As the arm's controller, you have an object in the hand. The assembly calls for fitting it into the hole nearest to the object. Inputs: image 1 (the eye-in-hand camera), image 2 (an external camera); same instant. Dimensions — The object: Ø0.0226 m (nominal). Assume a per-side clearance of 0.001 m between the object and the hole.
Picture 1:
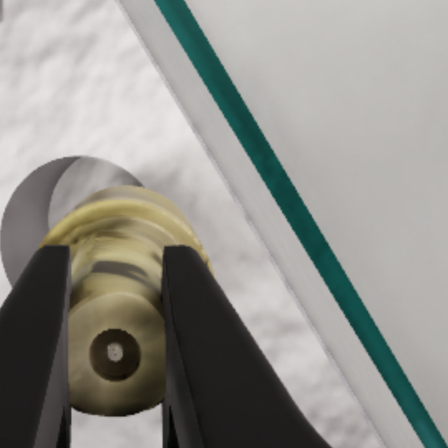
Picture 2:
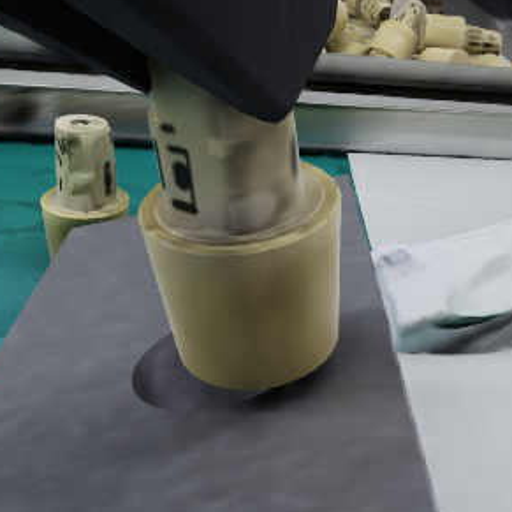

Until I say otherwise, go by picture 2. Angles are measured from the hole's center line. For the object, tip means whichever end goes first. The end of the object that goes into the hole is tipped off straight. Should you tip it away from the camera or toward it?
toward
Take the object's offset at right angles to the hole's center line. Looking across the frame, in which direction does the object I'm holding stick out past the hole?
To the right.
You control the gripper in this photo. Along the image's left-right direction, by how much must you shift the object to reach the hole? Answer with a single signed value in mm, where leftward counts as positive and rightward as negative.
+4.8 mm
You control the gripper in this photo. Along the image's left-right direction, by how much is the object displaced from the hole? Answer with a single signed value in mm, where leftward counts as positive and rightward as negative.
-4.8 mm
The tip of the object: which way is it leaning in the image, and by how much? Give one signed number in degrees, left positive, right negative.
5°
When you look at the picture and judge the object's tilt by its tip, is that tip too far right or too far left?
The tip is too far left.
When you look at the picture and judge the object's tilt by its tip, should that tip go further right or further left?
The tip should go further right.
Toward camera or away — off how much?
5.8 mm toward the camera.
